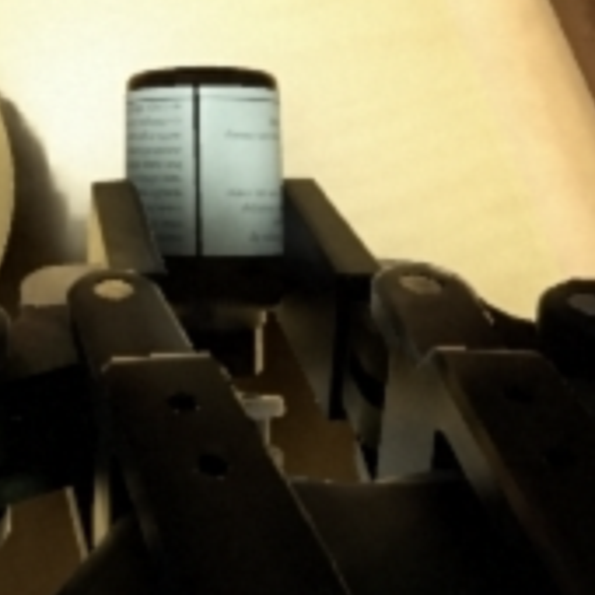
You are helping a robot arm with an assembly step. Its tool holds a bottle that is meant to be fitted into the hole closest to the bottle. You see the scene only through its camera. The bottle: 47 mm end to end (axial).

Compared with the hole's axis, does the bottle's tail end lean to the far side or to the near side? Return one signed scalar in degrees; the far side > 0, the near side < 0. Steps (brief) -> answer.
If it were straight, the bottle would be seen about 89° from end-on
It's seen about 81° from end-on
Its tail end leans 89 - 81 = 8° to the near side, so its leading end points to the far side
=> -8
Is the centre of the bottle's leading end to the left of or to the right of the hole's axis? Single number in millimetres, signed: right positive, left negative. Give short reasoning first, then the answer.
Leading end at (206, 368), hole at (206, 396)
Gap along the axis ≈ 4.5 mm
Pushed straight in, it lands at (207, 398)
Its miss has a component of 0.2 px right
Scale that way ≈ 6.25 px/mm
Offset = 0.2 / 6.25 = 0.0 mm
=> 0.0
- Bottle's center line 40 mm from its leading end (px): (201, 117)
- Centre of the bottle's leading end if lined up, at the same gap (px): (205, 367)
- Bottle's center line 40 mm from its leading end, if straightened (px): (198, 121)
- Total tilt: 8°
